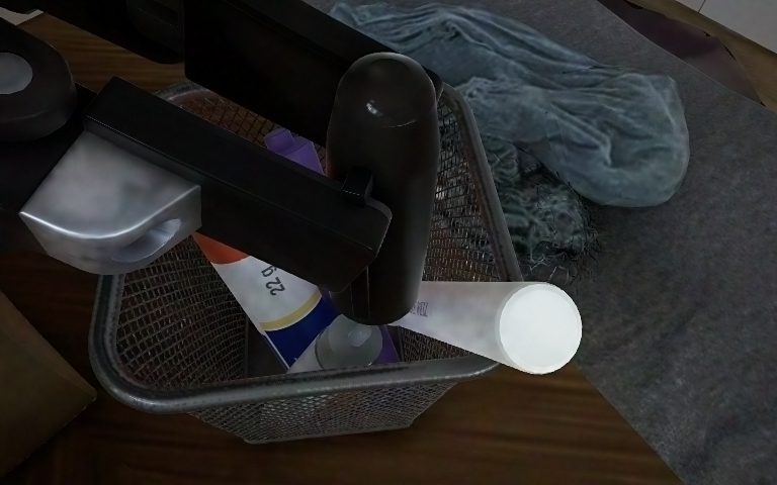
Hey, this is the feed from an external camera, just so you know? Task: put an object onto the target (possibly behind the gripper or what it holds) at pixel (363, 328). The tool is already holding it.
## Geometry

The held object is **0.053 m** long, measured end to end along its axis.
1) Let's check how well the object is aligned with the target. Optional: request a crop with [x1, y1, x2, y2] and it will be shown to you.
[300, 190, 470, 360]
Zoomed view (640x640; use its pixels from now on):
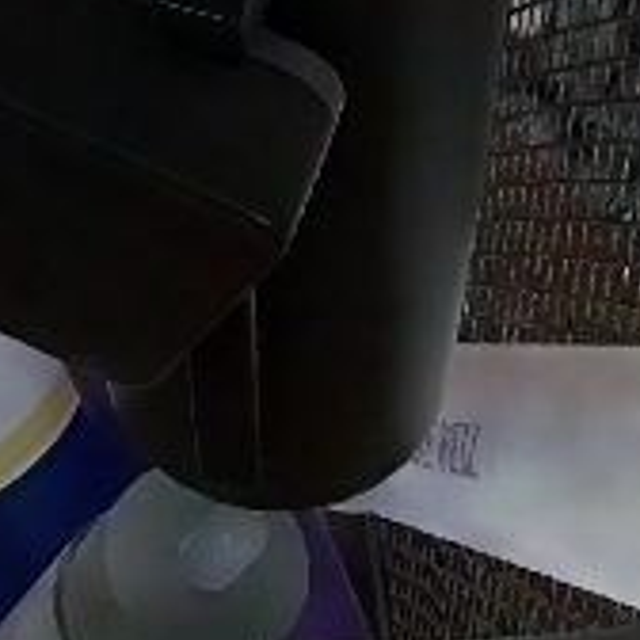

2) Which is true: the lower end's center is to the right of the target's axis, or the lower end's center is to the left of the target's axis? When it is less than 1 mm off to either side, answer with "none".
right

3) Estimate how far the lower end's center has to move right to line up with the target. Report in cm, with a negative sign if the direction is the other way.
-0.20

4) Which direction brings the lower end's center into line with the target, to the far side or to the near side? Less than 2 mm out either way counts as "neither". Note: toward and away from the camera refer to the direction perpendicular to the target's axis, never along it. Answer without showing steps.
neither

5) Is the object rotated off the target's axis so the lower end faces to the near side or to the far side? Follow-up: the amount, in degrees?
1° to the far side
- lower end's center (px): (277, 354)
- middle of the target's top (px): (235, 521)
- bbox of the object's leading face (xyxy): [104, 208, 450, 514]
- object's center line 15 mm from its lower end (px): (286, 203)
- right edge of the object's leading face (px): (450, 361)
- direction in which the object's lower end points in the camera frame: [-0.05, 0.54, 0.84]
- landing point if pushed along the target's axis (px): (267, 529)
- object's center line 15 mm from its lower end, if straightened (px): (287, 197)
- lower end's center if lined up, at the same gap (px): (240, 345)
